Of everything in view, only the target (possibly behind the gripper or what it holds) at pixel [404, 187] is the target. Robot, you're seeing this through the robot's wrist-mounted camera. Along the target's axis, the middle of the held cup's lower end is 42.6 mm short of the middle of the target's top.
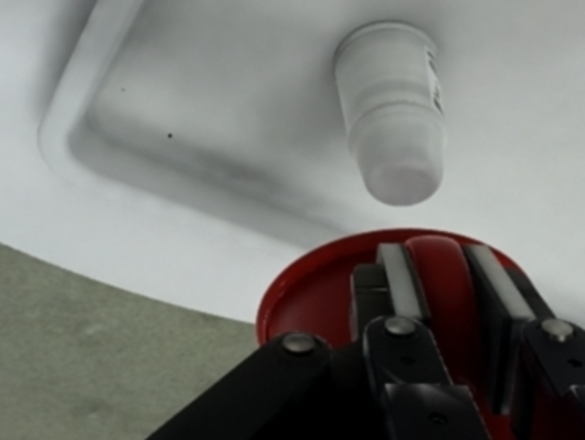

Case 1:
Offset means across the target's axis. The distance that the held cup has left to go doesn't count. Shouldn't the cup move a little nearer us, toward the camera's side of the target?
Yes
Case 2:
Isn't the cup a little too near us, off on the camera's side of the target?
No
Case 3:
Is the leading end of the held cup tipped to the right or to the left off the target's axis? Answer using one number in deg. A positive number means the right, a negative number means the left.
-1
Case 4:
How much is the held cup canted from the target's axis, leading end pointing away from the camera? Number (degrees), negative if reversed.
+7
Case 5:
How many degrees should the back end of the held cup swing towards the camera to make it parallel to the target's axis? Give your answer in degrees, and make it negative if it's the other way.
-7
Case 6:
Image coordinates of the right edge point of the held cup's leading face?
(536, 307)
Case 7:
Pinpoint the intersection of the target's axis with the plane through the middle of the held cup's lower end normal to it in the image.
(420, 289)
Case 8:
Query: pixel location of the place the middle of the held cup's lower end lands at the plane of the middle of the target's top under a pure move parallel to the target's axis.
(383, 222)
